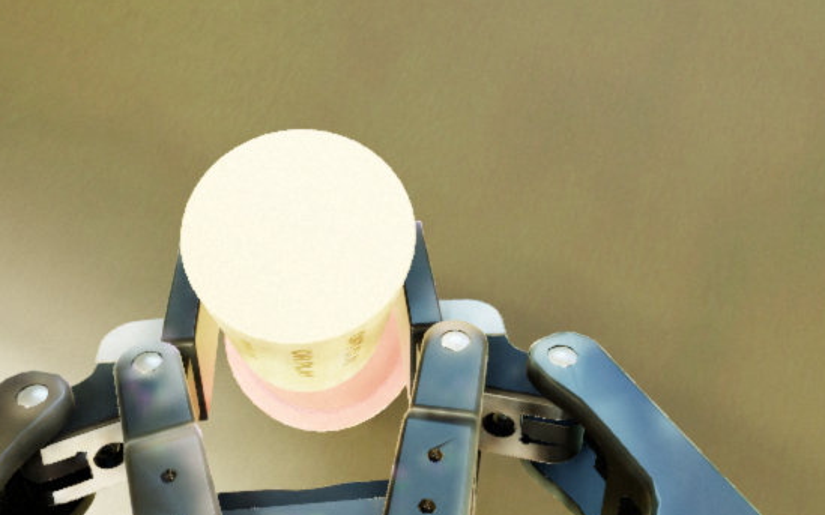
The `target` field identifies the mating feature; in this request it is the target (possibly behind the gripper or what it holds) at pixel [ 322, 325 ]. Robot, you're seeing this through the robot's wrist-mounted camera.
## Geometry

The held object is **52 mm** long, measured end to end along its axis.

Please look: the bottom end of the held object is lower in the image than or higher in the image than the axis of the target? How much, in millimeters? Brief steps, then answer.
Lower end at [308, 316], target at [322, 325]
Gap along the axis ≈ 23.0 mm
Pushed straight in, it lands at [317, 334]
Its miss has a component of 8.5 px toward the bottom of the picture
Scale that way ≈ 3.67 px/mm
Offset = 8.5 / 3.67 = 2.3 mm
So: lower, 2.3 mm

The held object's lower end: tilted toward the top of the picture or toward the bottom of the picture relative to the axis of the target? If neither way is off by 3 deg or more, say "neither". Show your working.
Lower end at [308, 316]
50 mm back along its center line: [299, 233]
If it were straight, that would be at [280, 263]
The difference has a component of 30.6 px toward the top of the picture
At about 4.92 px/mm, that's 30.6 / 4.92 = 6.2 mm
Its rear end leans asin(6.2 / 50) = 7° that way, so its lower end points toward the bottom of the picture
So: down

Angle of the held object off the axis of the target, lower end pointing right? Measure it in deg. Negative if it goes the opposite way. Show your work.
Lower end at [308, 316]
50 mm back along its center line: [299, 233]
If it were straight, that would be at [280, 263]
The difference has a component of 17.5 px right
At about 5.07 px/mm, that's 17.5 / 5.07 = 3.5 mm
Its rear end leans asin(3.5 / 50) = 4° that way, so its lower end points left
So: -4

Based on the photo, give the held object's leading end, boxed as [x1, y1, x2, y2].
[232, 246, 383, 392]

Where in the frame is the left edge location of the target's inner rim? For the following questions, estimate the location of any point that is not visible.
[239, 326]

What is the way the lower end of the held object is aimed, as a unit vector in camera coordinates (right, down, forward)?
[-0.04, 0.51, 0.86]

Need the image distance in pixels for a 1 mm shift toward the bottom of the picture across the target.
3.7
